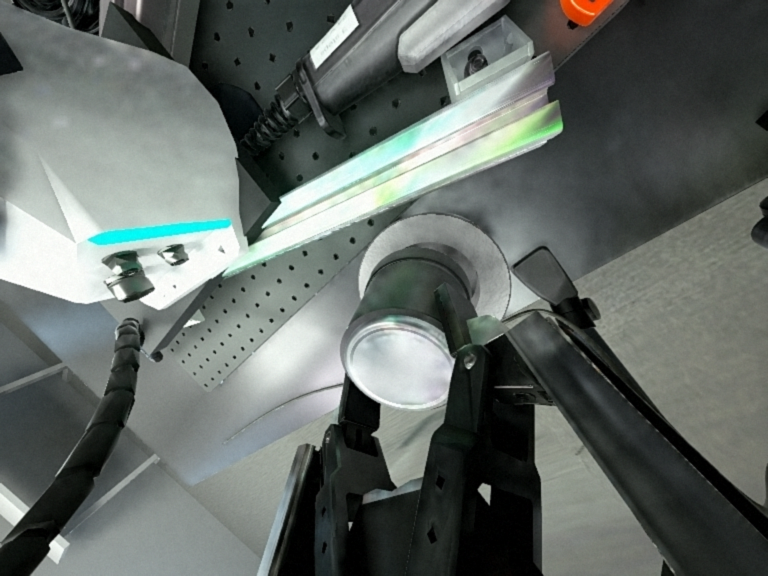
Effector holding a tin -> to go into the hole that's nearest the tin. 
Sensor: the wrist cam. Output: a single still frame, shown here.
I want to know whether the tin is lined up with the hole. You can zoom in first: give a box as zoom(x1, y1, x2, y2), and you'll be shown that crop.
zoom(330, 170, 550, 390)
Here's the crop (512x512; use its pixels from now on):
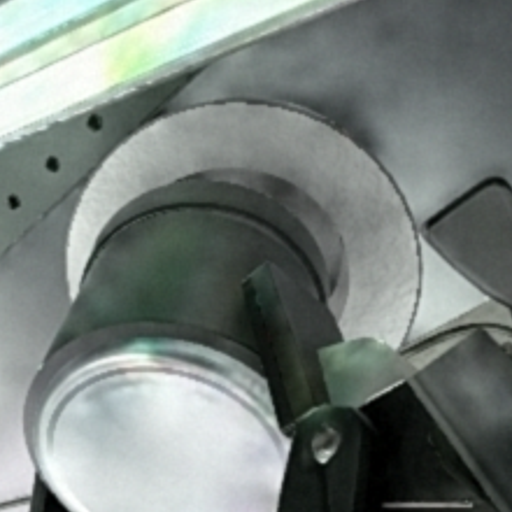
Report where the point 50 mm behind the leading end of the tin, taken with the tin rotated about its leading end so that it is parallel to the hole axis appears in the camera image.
[171, 373]
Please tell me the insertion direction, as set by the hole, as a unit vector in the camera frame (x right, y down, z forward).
[0.27, -0.32, 0.91]
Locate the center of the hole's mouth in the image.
[227, 282]
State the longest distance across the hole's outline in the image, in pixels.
232 px
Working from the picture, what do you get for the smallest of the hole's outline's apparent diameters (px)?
215 px
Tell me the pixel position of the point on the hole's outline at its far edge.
[193, 376]
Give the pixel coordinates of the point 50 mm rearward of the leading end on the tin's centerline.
[181, 396]
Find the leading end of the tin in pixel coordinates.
[202, 295]
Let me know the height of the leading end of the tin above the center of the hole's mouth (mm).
18.6 mm
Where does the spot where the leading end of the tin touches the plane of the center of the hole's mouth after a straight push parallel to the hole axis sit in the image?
[210, 276]
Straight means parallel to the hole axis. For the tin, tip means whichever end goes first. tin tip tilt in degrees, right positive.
-4
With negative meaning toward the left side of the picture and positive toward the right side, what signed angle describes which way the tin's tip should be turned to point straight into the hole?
+4°
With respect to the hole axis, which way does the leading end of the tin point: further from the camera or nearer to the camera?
nearer
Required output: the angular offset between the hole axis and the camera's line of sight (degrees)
20 degrees
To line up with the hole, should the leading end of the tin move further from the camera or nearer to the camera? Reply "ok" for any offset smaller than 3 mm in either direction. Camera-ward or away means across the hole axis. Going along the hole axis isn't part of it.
ok
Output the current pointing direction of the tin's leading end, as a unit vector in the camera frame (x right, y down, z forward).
[0.22, -0.43, 0.87]
